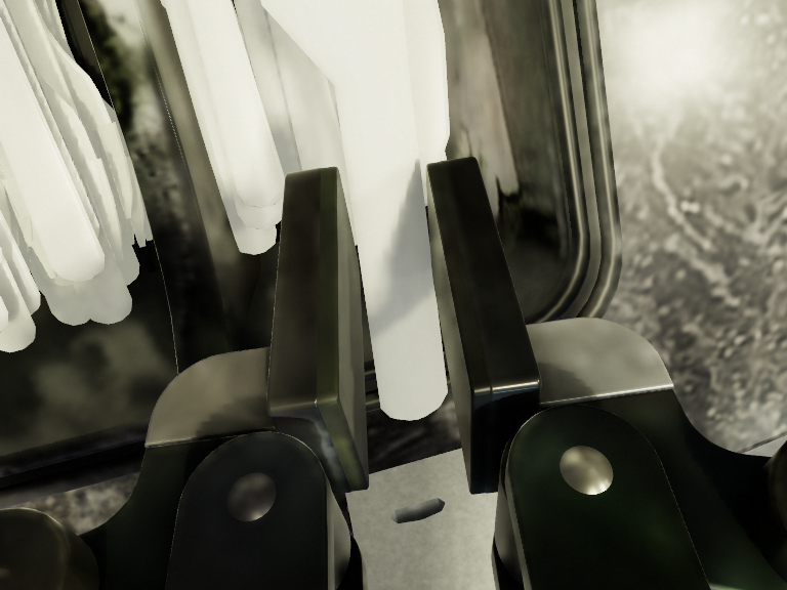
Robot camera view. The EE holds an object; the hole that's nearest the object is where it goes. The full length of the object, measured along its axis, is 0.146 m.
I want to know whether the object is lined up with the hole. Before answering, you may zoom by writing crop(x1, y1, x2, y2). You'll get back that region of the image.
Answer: crop(210, 190, 610, 590)
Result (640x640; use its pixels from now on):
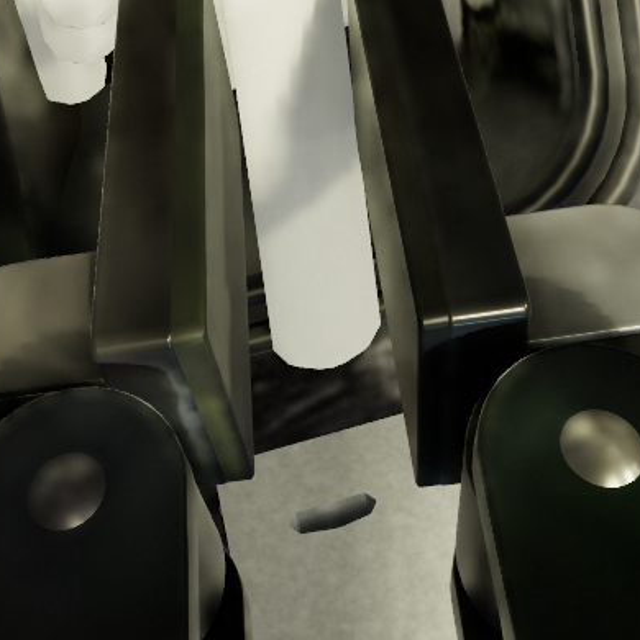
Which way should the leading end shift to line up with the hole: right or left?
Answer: left
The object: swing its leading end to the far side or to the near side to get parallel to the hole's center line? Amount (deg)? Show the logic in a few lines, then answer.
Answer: If it were straight, the object would be seen about 28° from end-on
It's seen about 35° from end-on
Its back end leans 35 - 28 = 7° to the far side, so its leading end points to the near side
So: 7° to the far side
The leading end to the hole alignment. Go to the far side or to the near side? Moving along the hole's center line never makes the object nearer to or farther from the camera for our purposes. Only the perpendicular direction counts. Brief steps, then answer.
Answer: Leading end at (332, 362), hole at (333, 515)
Gap along the axis ≈ 66.1 mm
Pushed straight in, it lands at (365, 537)
Its miss has a component of 28.8 px to the near side
Scale that way ≈ 5.73 px/mm
Offset = 28.8 / 5.73 = 5.0 mm
So: far side
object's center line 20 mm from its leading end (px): (314, 254)
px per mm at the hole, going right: 5.6
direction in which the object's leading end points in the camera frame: [0.13, 0.72, 0.68]
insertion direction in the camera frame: [0.12, 0.62, 0.78]
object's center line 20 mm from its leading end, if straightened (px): (316, 274)
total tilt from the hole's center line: 8°
